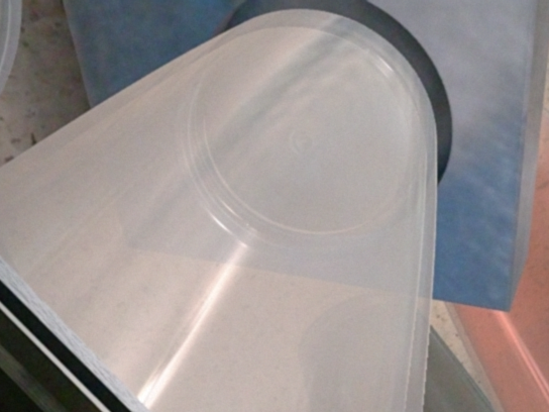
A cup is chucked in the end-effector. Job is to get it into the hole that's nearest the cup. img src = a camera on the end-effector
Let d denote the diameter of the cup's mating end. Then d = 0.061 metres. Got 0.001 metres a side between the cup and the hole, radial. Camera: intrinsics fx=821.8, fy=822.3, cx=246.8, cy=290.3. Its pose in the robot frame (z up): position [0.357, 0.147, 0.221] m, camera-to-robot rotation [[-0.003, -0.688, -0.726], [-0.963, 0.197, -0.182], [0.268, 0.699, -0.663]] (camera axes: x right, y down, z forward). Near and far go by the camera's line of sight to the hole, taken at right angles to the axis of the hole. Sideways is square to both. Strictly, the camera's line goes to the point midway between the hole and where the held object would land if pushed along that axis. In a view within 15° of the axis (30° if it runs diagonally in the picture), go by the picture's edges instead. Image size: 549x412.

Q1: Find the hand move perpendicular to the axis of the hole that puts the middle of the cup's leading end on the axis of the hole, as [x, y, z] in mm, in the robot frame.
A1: [1.5, -0.4, 0.2]

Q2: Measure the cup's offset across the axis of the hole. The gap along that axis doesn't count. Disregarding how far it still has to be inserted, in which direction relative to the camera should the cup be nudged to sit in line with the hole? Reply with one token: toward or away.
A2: toward

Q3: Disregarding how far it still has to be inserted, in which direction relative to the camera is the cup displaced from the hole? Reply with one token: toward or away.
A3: away

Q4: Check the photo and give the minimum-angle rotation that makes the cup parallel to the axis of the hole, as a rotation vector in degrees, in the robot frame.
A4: [-6, -3, 3]

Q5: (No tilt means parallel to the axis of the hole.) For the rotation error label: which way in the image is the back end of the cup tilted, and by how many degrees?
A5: Right, 4°

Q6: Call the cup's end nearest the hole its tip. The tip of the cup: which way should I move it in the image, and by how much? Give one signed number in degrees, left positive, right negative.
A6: -4°

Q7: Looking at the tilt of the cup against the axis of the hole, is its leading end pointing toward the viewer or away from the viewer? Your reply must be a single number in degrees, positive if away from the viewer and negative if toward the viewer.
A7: +7

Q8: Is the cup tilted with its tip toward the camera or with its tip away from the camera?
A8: It's tilted 7° with its tip away from the camera.
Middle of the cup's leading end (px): (308, 136)
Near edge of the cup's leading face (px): (385, 36)
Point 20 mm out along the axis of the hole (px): (283, 164)
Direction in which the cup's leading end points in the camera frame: [0.31, -0.56, 0.77]
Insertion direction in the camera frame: [0.41, -0.60, 0.69]
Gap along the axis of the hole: 4 mm
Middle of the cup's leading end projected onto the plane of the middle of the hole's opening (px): (314, 127)
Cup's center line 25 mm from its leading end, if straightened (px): (264, 191)
